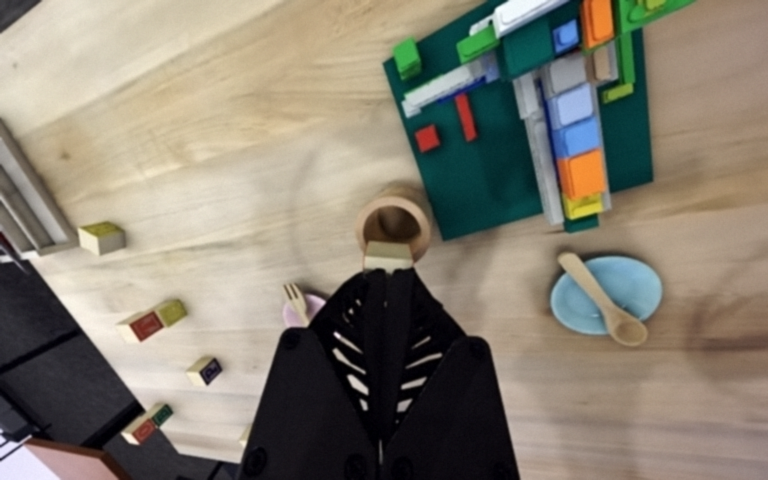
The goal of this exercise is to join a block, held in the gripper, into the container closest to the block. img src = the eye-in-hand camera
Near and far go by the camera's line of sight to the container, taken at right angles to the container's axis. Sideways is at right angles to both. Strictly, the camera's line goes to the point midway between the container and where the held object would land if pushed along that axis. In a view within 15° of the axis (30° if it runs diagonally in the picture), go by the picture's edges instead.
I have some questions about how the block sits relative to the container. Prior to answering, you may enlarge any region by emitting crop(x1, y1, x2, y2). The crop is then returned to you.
crop(300, 160, 480, 340)
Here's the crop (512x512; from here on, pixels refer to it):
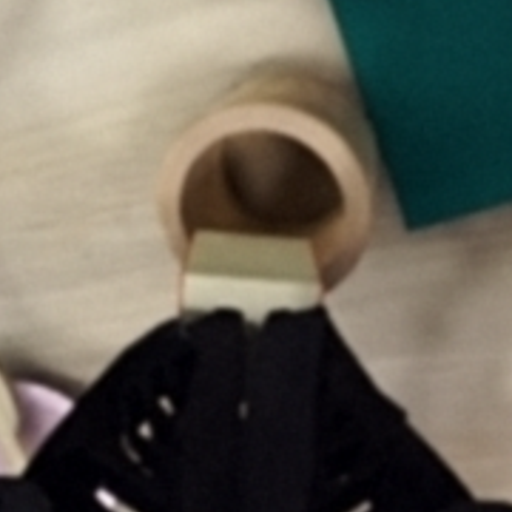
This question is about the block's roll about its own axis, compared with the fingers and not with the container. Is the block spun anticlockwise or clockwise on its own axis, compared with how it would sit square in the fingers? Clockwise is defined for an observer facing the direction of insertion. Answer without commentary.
clockwise
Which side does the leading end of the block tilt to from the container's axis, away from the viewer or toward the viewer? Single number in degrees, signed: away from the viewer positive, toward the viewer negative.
7
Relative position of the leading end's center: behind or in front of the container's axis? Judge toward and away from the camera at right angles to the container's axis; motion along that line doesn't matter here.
behind
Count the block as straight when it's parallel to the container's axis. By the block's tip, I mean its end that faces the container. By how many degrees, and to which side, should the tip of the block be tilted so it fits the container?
9° to the right
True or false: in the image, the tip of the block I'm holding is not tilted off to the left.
False
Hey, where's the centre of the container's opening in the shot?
(260, 212)
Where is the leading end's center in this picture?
(248, 287)
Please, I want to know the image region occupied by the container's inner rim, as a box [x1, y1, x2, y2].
[180, 129, 344, 287]
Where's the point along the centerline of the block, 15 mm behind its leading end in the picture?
(247, 313)
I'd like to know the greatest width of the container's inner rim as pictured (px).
168
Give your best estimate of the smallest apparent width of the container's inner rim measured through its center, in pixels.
154
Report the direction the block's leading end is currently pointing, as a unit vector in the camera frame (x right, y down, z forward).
[0.02, -0.31, 0.95]
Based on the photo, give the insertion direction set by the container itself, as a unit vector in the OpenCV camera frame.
[0.21, -0.35, 0.91]
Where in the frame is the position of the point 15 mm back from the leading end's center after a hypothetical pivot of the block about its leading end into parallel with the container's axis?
(235, 315)
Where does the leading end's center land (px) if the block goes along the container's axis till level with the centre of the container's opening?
(257, 268)
